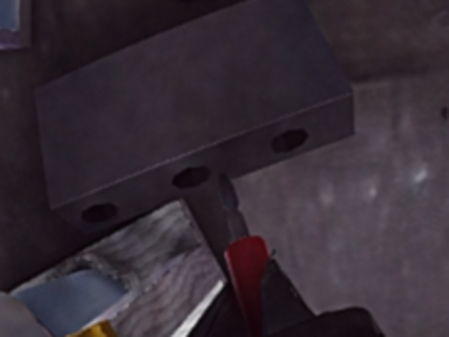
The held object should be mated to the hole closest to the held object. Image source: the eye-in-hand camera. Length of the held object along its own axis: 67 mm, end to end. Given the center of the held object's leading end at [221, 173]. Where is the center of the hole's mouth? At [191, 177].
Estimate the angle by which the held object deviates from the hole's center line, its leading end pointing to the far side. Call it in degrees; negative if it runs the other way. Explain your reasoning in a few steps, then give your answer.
If it were straight, the held object would be seen about 62° from end-on
It's seen about 56° from end-on
Its back end leans 62 - 56 = 6° to the near side, so its leading end points to the far side
Answer: +6
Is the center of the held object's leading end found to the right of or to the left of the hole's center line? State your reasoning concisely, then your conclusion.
Leading end at [221, 173], hole at [191, 177]
Gap along the axis ≈ 2.6 mm
Pushed straight in, it lands at [219, 168]
Its miss has a component of 29.6 px right
Scale that way ≈ 2.6 px/mm
Offset = 29.6 / 2.6 = 11.4 mm
Answer: Right
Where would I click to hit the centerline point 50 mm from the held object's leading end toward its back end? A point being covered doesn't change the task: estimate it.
[258, 291]
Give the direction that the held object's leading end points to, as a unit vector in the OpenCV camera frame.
[-0.26, -0.85, 0.47]
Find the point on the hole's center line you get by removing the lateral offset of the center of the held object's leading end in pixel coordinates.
[193, 183]
